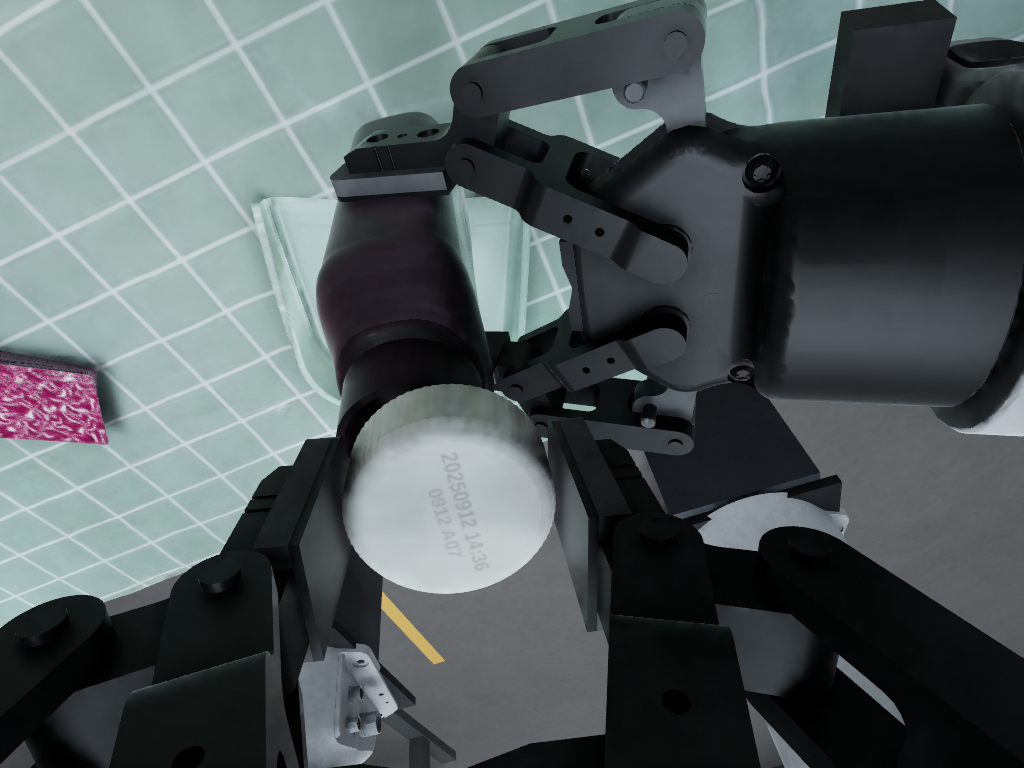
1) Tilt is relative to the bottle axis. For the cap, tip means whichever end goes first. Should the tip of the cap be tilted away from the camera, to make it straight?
No

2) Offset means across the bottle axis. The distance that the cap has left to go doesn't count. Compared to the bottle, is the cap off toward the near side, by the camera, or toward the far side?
Toward the near side, 4 mm.

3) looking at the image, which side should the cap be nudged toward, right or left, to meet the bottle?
left

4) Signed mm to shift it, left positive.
8 mm

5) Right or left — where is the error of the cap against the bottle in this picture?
Right
